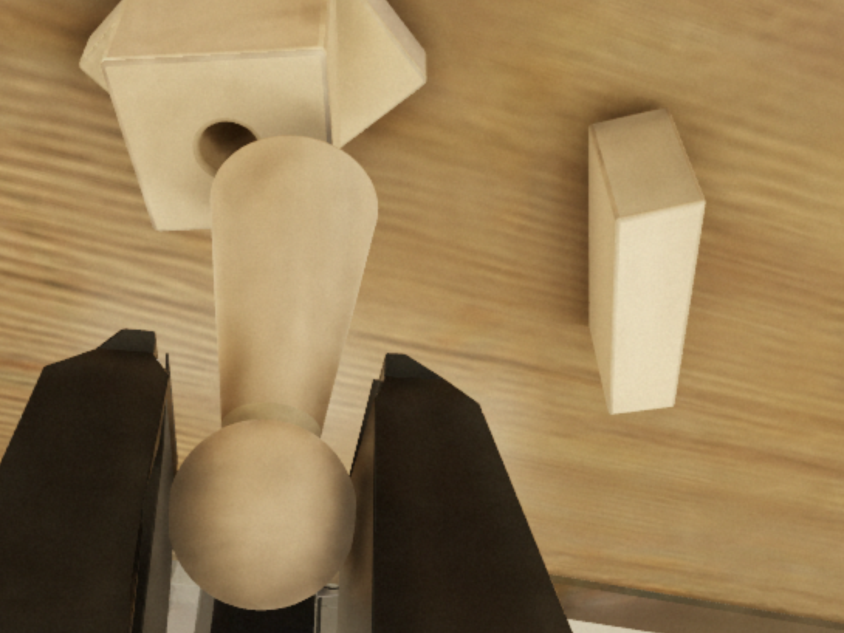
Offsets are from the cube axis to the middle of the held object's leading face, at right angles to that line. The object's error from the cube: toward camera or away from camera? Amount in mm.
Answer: Away from camera, 1.5 mm.
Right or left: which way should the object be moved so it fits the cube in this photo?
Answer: left
